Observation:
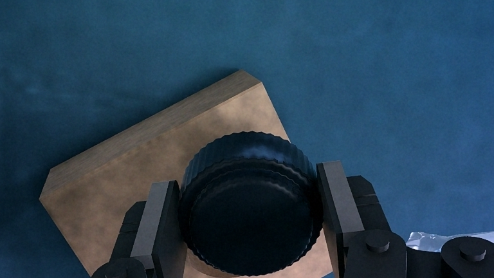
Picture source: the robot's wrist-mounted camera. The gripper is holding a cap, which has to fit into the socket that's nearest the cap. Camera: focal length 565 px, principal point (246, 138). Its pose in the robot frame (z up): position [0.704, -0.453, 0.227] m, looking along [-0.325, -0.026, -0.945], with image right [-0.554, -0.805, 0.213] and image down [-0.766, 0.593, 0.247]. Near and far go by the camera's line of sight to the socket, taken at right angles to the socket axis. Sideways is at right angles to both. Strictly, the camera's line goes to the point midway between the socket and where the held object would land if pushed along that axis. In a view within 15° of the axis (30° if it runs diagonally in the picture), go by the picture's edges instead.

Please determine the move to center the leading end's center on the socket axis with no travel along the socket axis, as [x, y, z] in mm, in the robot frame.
[-21.2, 14.0, 0.0]

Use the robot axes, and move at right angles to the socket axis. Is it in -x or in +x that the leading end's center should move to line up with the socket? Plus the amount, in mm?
-x, 21 mm

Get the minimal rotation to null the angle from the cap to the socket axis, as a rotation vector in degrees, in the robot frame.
[17, 5, 0]

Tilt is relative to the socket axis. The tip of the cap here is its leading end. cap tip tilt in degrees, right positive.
16.5

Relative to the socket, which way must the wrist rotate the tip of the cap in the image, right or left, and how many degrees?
Left, 16.5 degrees

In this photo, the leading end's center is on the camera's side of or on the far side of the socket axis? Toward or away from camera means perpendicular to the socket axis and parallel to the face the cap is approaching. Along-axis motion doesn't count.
camera's side

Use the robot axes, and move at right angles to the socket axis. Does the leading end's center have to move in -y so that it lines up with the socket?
no

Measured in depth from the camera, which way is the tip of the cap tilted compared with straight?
Toward the camera

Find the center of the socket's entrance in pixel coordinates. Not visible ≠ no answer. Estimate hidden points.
(231, 225)

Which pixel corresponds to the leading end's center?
(249, 190)

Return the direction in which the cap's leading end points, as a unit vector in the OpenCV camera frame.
[-0.01, -0.47, 0.88]

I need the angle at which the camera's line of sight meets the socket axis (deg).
25.5 degrees

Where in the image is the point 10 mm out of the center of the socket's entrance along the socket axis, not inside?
(236, 236)

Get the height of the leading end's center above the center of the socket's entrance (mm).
33 mm

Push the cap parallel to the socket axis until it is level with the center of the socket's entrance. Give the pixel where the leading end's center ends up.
(229, 160)

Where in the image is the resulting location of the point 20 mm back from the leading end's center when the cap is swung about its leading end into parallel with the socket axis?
(265, 215)
